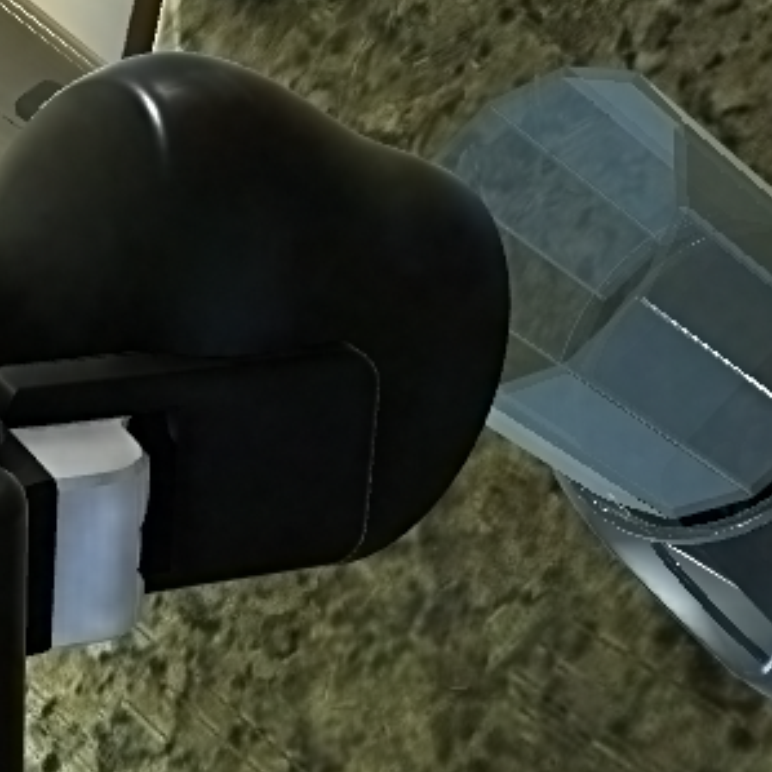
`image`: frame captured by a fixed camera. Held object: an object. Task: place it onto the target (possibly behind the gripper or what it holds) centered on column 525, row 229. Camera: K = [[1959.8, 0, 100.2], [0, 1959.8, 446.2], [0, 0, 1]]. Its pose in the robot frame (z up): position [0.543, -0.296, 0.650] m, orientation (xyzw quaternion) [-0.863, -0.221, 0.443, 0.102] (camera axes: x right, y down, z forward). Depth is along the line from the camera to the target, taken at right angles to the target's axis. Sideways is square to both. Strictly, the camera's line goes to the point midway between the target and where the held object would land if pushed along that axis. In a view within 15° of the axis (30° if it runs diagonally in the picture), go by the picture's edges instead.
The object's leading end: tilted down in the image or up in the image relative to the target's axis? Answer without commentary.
Up
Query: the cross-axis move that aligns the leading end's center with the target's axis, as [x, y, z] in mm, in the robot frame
[6.6, 21.6, 0.0]
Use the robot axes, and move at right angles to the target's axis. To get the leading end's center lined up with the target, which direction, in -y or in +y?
+y
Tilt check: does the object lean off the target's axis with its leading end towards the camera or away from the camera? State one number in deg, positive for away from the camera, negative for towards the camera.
-1
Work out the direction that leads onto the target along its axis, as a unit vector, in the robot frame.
[0.00, 0.00, -1.00]
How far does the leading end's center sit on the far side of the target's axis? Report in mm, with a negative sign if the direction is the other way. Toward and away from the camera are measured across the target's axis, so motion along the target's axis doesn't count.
2.8
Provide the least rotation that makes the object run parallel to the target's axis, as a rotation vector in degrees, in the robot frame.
[-9, 3, 0]
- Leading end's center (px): [353, 361]
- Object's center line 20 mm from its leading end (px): [213, 311]
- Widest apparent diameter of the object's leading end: 421 px
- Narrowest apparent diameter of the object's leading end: 266 px
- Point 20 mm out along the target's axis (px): [411, 145]
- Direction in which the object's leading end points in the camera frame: [0.81, 0.24, 0.54]
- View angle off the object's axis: 51 degrees
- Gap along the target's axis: 7.2 mm
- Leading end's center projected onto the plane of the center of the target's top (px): [394, 386]
